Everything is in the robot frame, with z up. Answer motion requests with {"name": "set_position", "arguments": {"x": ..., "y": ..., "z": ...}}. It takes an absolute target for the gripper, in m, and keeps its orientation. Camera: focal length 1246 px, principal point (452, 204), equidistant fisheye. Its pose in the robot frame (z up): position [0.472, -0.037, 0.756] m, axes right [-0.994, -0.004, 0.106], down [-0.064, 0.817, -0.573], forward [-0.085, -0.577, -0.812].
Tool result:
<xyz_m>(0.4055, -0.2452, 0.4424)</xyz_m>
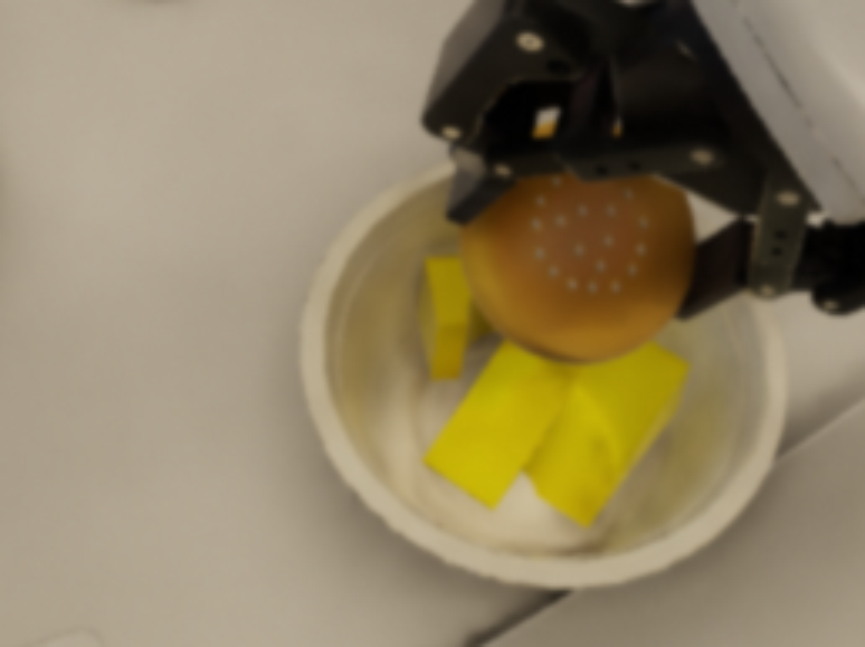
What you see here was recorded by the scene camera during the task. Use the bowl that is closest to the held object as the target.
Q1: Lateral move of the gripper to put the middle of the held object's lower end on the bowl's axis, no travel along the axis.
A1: {"name": "set_position", "arguments": {"x": 0.4095, "y": -0.2241, "z": 0.4424}}
